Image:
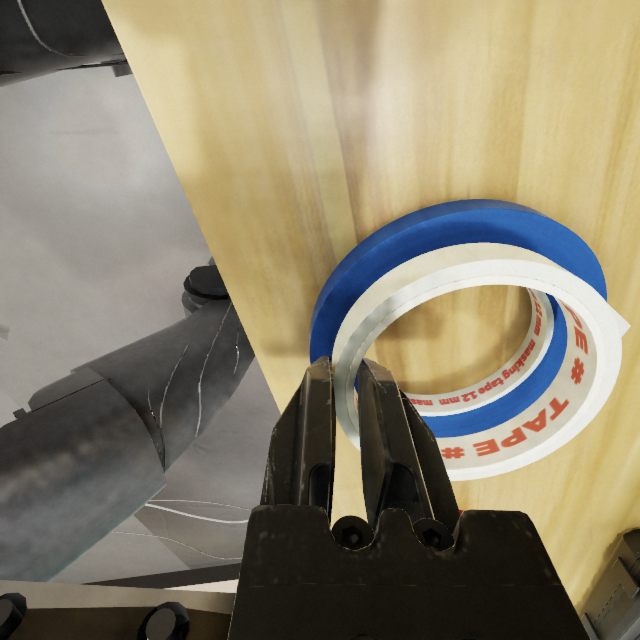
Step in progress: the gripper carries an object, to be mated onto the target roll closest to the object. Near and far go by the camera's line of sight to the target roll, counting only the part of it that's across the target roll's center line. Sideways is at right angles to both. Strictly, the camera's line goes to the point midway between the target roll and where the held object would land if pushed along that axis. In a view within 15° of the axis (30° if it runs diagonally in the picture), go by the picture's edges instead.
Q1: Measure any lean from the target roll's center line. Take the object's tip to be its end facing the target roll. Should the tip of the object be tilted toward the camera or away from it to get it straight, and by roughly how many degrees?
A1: Toward the camera, 6°

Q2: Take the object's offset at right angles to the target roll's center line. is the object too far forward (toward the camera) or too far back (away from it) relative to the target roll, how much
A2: too far forward, 10.1 mm
